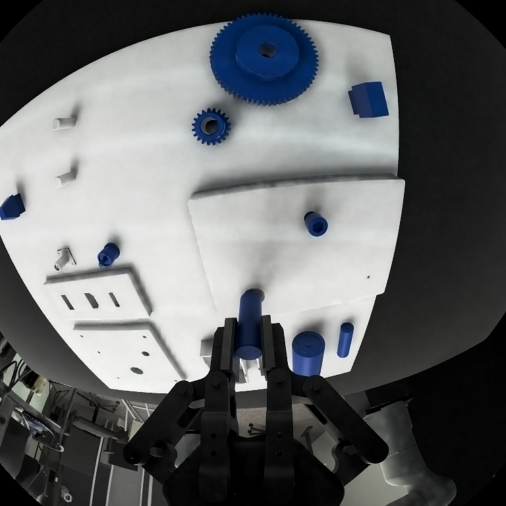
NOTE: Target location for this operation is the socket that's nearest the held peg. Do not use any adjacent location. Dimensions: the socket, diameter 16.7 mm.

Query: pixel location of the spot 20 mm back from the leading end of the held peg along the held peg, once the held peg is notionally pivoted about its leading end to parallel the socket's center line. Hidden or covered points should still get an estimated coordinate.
(252, 319)
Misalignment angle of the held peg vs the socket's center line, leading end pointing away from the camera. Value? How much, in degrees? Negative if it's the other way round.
+2
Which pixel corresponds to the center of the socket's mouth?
(254, 297)
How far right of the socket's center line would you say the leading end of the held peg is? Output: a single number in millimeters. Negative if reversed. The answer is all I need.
-3
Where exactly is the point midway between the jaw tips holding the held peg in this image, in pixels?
(249, 332)
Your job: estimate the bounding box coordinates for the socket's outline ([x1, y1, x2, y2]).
[242, 288, 265, 304]
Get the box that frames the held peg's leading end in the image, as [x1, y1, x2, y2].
[240, 291, 261, 307]
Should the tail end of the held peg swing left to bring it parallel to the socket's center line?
no
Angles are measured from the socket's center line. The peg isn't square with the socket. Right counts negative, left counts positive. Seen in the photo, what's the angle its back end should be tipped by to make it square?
-5°
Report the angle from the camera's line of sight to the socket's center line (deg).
41
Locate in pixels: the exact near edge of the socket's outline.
(253, 288)
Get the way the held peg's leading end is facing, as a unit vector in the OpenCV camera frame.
[0.02, -0.48, 0.87]
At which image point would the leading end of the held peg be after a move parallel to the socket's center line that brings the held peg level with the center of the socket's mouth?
(250, 296)
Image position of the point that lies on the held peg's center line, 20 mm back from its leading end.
(250, 318)
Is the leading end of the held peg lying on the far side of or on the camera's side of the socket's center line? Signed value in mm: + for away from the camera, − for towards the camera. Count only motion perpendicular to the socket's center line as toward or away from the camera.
-1
